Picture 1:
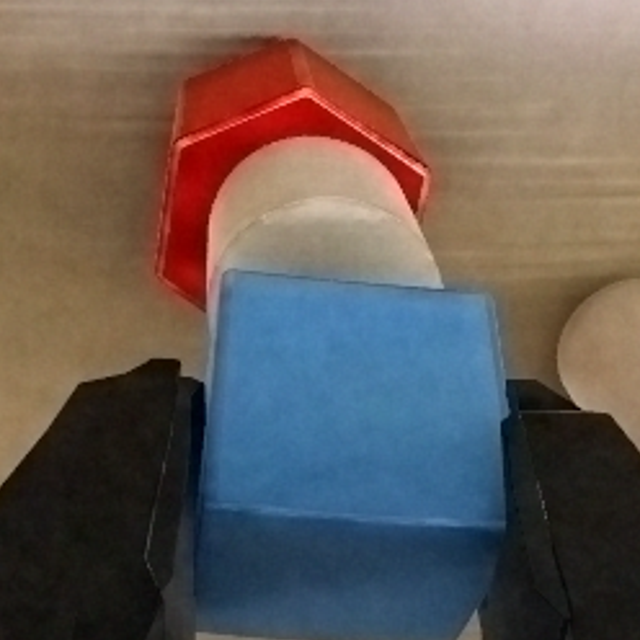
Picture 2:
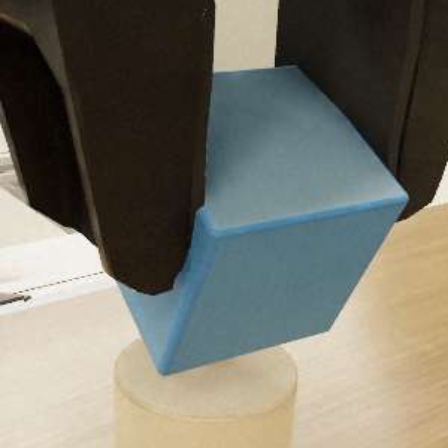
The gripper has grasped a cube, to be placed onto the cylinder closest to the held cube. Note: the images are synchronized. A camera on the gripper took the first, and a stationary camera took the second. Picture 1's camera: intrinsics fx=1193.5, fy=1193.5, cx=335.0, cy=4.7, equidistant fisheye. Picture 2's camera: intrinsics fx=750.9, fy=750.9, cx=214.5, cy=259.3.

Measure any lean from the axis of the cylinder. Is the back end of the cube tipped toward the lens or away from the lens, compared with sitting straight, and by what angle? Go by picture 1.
Away from the lens, 26°

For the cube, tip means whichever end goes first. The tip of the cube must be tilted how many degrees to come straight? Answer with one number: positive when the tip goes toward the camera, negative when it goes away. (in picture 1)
-26°

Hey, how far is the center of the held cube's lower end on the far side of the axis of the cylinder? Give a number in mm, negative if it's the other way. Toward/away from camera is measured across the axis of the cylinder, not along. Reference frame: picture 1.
0

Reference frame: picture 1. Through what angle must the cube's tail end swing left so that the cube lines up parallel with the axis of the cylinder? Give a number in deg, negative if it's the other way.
-9

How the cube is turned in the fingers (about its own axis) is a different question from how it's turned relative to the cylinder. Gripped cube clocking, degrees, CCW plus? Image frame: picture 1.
-7°

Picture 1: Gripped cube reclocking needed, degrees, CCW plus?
+7°

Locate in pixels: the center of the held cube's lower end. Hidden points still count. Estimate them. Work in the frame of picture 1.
(339,358)

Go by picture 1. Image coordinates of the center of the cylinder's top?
(325,311)

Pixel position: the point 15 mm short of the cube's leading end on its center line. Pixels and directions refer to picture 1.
(339,472)

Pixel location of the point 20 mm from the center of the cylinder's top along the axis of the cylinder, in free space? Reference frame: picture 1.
(339,385)

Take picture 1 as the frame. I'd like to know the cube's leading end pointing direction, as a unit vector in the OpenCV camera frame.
[0.00, -0.58, 0.81]

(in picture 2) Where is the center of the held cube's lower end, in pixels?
(209,281)

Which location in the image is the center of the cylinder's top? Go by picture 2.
(205,365)

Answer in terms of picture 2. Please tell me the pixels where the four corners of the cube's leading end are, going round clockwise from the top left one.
(89,231), (249,204), (331,332), (159,380)

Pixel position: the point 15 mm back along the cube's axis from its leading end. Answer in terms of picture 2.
(235,212)

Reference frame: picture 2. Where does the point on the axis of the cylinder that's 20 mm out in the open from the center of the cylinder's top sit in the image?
(209,248)

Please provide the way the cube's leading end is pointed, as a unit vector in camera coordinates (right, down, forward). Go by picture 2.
[-0.24, 0.65, 0.72]

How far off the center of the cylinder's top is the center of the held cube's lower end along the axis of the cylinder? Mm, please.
14 mm

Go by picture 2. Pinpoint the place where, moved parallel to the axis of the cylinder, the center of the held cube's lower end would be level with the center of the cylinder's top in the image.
(207,362)

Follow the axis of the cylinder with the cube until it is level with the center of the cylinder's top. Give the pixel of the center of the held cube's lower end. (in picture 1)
(330,307)
